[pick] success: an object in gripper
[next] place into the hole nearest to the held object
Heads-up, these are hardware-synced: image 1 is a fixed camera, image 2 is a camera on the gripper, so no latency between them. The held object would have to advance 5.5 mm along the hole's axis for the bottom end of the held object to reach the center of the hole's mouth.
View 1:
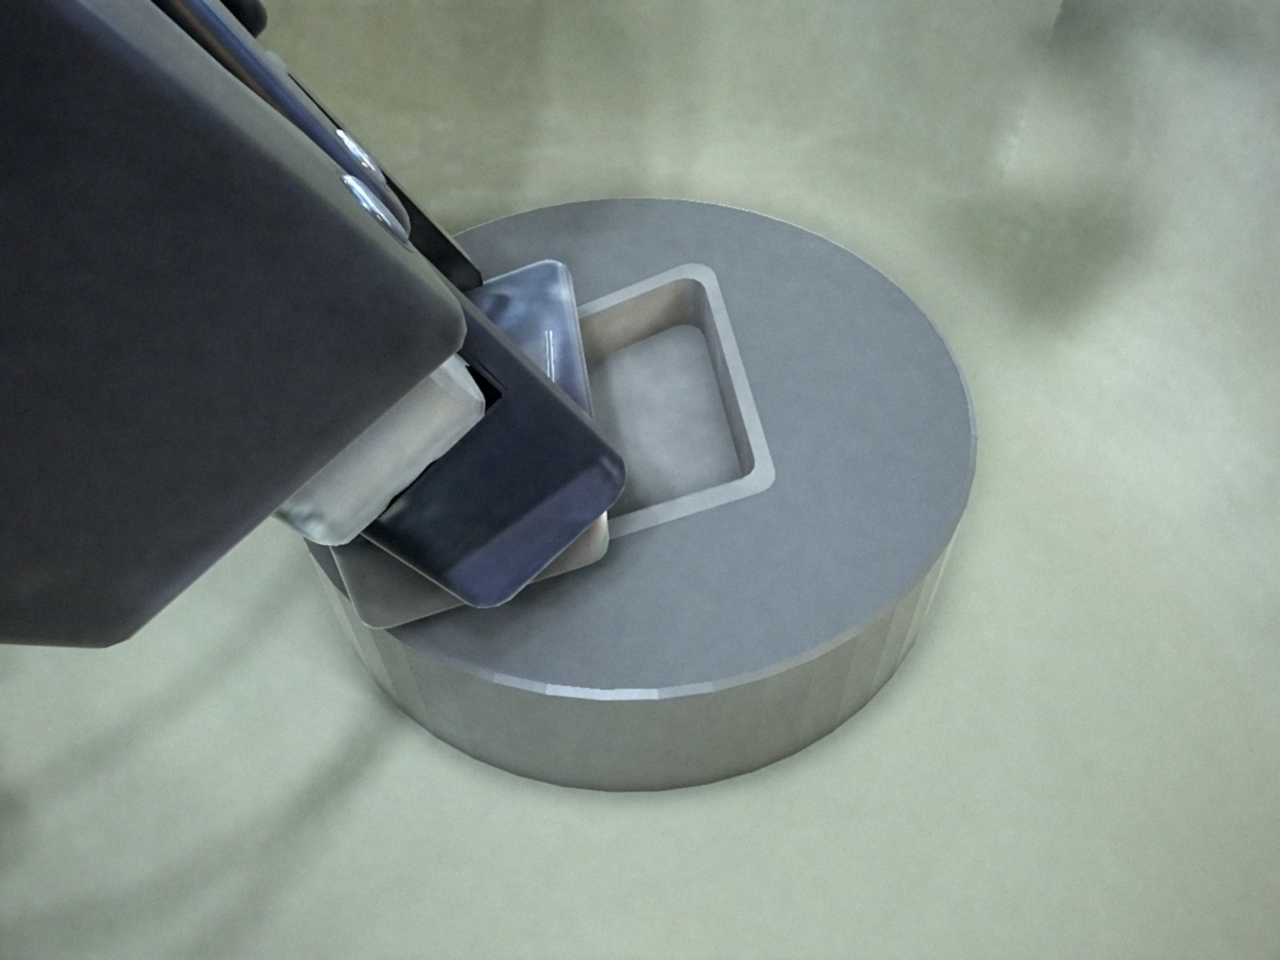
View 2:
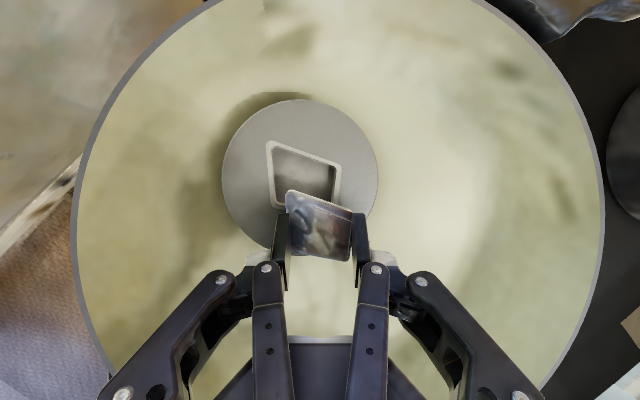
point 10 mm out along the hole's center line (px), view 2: [302, 181]
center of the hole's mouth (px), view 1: [629, 391]
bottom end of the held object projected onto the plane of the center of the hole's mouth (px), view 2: [316, 220]

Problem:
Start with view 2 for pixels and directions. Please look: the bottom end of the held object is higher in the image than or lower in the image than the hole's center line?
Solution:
lower
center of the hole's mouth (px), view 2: [301, 180]

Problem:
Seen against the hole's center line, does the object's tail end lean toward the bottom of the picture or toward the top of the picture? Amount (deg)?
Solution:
up, 1°
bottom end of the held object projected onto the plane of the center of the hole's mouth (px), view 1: [487, 500]

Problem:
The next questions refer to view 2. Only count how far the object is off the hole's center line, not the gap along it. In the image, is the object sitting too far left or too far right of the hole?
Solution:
Right

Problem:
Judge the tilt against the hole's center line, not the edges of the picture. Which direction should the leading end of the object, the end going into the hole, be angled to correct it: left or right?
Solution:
left
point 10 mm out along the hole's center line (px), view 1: [627, 339]
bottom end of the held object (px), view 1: [481, 472]
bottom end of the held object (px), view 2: [317, 222]
